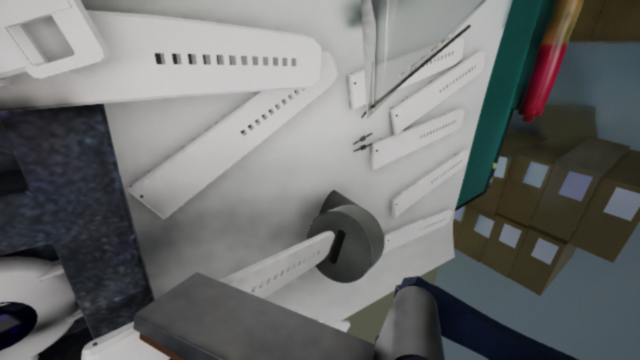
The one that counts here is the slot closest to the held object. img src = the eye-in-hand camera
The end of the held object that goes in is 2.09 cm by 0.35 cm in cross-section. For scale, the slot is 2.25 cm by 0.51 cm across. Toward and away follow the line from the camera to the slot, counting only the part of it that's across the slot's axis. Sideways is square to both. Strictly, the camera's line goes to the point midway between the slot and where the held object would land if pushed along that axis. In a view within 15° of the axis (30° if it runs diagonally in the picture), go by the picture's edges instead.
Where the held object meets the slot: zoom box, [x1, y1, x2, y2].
[240, 190, 360, 310]
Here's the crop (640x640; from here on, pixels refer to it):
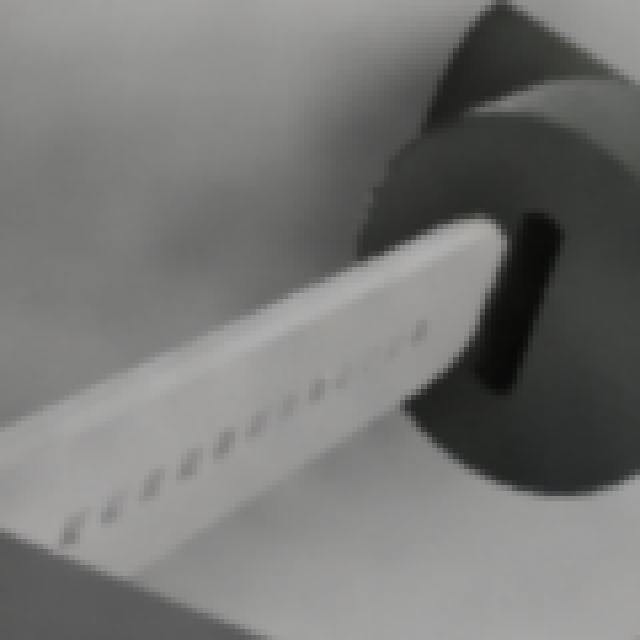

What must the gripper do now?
Turn the held object 3° counterclockwise, as seen from its rear end. Shift the held object 4 mm down in the image and 1 mm closer to the camera. Then push it straight in.
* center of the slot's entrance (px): (518, 304)
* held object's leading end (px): (486, 279)
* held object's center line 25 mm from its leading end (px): (362, 349)
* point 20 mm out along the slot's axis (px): (427, 363)
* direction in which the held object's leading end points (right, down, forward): [0.52, -0.09, 0.85]
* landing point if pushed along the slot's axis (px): (489, 277)
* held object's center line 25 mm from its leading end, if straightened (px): (365, 350)
